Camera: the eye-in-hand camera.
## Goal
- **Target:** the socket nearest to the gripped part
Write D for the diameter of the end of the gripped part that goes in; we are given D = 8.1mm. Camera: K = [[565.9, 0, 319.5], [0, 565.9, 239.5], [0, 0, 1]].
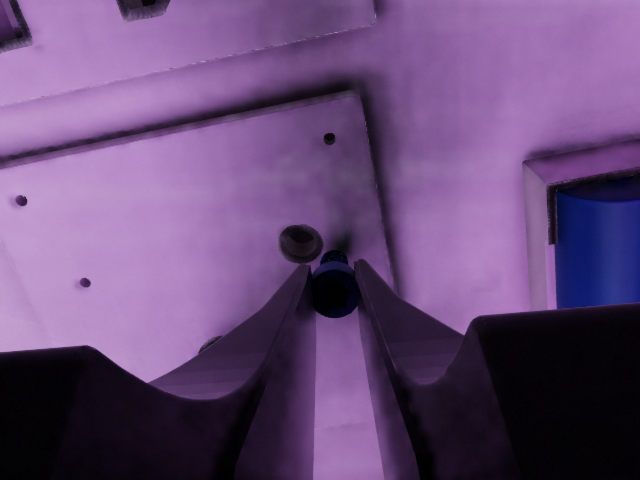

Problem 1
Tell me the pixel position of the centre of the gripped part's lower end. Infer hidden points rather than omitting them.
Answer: (334, 263)

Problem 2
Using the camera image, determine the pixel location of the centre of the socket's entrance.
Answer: (301, 244)

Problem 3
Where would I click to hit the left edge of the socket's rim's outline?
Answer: (286, 244)

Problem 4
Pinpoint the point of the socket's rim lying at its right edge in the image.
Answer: (316, 244)

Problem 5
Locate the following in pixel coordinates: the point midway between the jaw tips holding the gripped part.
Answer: (330, 273)

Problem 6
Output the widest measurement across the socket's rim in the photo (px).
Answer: 30 px

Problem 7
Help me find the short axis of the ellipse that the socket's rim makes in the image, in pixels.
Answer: 27 px

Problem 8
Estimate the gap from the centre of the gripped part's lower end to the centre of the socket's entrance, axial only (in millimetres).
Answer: 3.8 mm

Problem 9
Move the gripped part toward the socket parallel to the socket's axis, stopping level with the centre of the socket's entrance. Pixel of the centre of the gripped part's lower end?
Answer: (334, 257)

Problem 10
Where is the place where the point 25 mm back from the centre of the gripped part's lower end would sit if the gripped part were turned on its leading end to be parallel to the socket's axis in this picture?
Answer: (335, 308)

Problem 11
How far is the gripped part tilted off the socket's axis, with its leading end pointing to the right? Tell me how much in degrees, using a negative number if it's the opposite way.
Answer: 1

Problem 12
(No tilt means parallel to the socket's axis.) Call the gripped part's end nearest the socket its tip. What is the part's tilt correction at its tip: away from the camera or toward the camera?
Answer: The tip needs 12° toward the camera.

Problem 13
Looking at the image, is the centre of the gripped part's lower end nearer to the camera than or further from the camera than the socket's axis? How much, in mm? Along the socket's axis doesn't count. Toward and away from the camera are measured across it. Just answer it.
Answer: further, 3.9 mm

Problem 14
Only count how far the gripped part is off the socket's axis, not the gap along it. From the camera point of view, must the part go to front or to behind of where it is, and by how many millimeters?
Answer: To front, 3.9 mm
